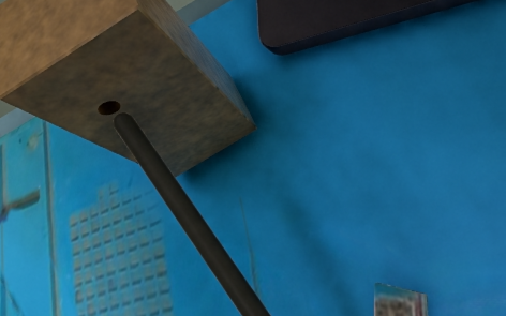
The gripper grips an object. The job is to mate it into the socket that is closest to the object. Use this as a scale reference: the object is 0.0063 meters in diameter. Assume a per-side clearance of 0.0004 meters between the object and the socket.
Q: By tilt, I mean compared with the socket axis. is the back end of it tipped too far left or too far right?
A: right

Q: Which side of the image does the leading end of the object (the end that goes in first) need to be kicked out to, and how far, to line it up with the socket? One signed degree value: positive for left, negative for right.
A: -13.7°

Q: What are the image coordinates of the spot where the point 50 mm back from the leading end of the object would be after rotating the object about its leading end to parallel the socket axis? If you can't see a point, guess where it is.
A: (171, 268)

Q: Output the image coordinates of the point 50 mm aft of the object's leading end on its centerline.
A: (212, 251)

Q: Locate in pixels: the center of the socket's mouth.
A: (109, 108)

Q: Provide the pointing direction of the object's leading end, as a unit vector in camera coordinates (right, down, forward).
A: [-0.60, -0.78, 0.21]

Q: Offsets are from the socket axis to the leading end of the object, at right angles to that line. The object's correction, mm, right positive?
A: -2.0 mm

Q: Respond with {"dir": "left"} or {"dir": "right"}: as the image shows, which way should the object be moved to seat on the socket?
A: {"dir": "left"}

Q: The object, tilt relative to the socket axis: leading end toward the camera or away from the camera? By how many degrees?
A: toward, 8.9 deg

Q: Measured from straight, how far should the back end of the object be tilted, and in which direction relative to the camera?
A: 8.9°, toward the camera

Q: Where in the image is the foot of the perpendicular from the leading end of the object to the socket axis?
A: (116, 129)

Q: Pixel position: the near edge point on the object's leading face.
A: (117, 110)

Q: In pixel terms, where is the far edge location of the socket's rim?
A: (111, 114)

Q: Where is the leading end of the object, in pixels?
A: (118, 114)

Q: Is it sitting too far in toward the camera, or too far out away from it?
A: Too far in toward the camera

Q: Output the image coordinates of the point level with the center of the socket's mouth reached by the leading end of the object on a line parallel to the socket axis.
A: (111, 93)

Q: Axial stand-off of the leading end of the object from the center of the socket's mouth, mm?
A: 8.7 mm
